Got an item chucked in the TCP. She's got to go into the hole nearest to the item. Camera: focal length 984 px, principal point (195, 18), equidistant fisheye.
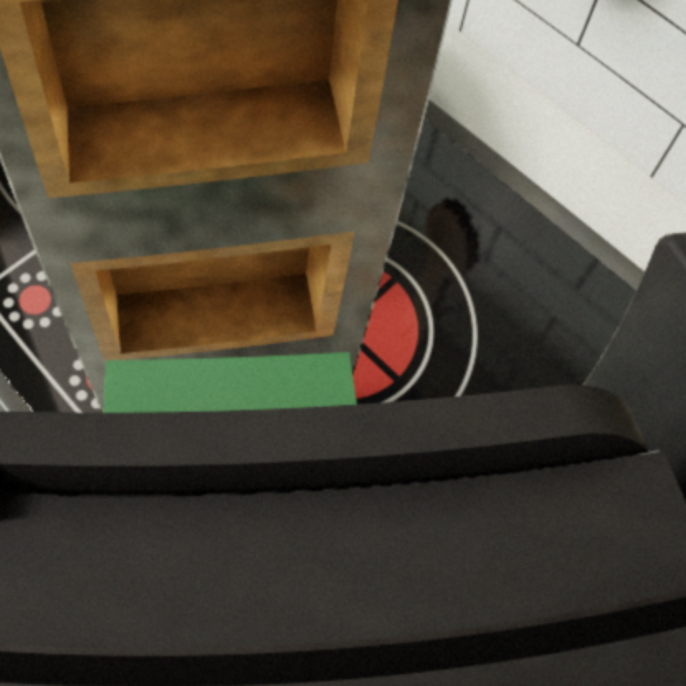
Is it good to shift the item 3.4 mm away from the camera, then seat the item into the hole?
Not yet. Tilt the item's rear end 4 degrees right and 14 degrees away from the camera, pivoting on its leading end. Then make that move, and slide it straight in.
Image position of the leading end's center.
(227, 417)
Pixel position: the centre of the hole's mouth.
(216, 305)
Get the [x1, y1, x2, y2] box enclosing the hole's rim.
[95, 244, 331, 353]
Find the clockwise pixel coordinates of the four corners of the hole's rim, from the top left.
(95, 270), (331, 244), (316, 331), (120, 353)
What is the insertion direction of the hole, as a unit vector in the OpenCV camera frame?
[-0.10, -0.75, 0.65]
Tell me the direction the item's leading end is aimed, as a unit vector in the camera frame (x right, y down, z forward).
[-0.02, -0.59, 0.81]
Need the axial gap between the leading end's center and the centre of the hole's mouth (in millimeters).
22.9 mm
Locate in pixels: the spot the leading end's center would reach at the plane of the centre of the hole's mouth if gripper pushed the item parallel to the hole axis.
(212, 298)
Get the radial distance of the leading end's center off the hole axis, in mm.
3.5 mm
